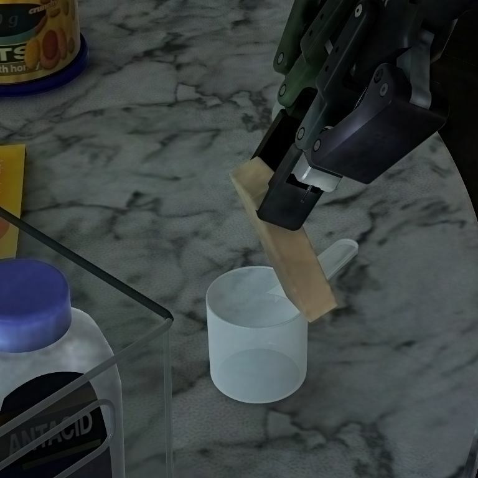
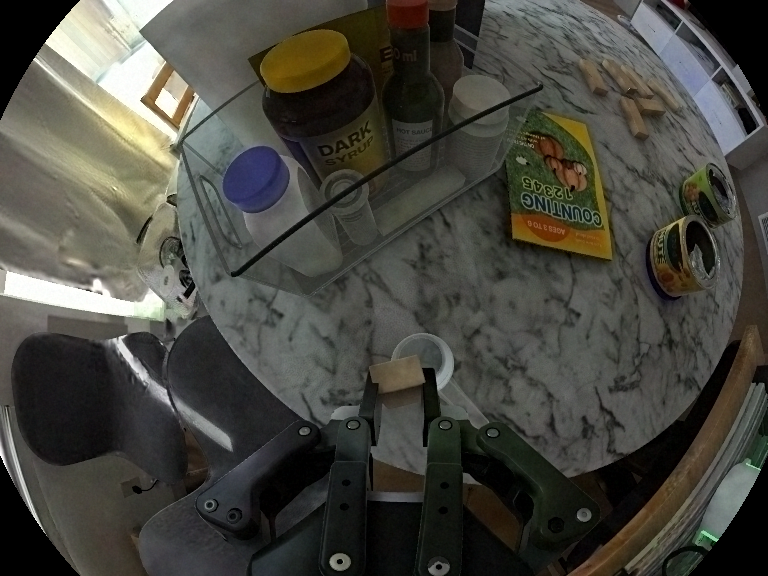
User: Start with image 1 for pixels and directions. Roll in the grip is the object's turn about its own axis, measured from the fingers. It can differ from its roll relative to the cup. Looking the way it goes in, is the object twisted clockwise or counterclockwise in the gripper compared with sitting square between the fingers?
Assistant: It's twisted counterclockwise in the gripper.

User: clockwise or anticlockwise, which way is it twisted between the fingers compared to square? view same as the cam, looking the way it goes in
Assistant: anticlockwise

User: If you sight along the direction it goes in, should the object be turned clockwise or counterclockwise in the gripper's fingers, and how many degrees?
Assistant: Clockwise, 14 degrees

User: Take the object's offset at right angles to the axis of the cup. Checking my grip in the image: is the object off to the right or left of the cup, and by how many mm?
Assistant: Right, 25.0 mm

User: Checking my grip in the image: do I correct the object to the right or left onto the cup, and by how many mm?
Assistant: Left, 25.0 mm

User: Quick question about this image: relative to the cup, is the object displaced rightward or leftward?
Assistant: It's displaced rightward.

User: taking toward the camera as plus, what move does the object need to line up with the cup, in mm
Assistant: -10.0 mm

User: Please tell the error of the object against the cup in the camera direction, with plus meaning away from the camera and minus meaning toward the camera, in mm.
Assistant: -10.0 mm

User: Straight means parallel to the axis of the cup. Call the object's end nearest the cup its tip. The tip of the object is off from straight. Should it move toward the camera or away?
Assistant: toward

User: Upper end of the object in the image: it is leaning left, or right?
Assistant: left

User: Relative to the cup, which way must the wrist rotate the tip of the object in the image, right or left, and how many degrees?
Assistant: Left, 19 degrees

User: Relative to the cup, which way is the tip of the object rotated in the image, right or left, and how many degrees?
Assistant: Right, 19 degrees
